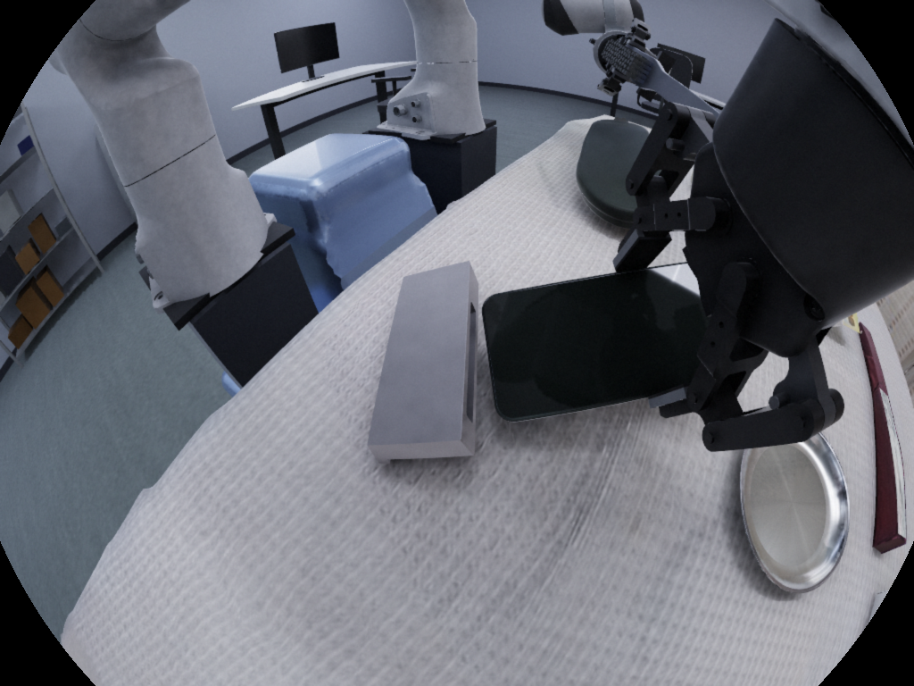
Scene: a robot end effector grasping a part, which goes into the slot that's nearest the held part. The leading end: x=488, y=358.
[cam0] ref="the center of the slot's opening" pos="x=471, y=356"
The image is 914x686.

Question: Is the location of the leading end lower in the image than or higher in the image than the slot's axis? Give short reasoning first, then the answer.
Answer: Leading end at x=488, y=358, slot at x=471, y=356
Gap along the axis ≈ 8.4 mm
Pushed straight in, it lands at x=474, y=360
Its miss has a component of 4.9 px down in the image
Scale that way ≈ 1.76 px/mm
Offset = 4.9 / 1.76 = 2.8 mm
Final answer: lower
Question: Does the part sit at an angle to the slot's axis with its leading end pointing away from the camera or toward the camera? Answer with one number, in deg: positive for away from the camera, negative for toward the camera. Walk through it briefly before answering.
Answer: If it were straight, the part would be seen about 78° from end-on
It's seen about 84° from end-on
Its rear end leans 84 - 78 = 6° away from the camera, so its leading end points toward the camera
Final answer: -6
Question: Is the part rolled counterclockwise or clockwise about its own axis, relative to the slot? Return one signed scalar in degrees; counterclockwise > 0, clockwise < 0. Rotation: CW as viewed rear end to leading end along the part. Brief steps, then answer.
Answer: Across its leading end, its midline runs from x=481, y=306 to x=496, y=415
Matched to the slot, that would run from x=484, y=317 to x=492, y=408
So it's rolled about 22° counterclockwise
Final answer: 22
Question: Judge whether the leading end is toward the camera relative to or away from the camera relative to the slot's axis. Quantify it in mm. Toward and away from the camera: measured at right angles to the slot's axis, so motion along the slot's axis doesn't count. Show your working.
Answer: Leading end at x=488, y=358, slot at x=471, y=356
Gap along the axis ≈ 8.4 mm
Pushed straight in, it lands at x=474, y=360
Its miss has a component of 1.8 px away from the camera
Scale that way ≈ 0.44 px/mm
Offset = 1.8 / 0.44 = 4.1 mm
Final answer: away, 4.1 mm
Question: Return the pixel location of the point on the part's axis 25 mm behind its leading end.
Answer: x=532, y=351
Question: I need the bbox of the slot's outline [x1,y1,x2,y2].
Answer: [466, 300, 476, 423]
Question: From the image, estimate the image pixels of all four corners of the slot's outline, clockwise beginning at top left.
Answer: x=470, y=300, x=476, y=311, x=472, y=423, x=466, y=414
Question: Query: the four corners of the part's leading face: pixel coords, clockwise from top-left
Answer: x=480, y=303, x=482, y=308, x=496, y=415, x=495, y=414
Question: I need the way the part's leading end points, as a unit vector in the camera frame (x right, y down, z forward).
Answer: [-0.97, 0.17, 0.18]
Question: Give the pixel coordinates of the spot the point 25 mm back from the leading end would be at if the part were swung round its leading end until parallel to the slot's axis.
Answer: x=531, y=351
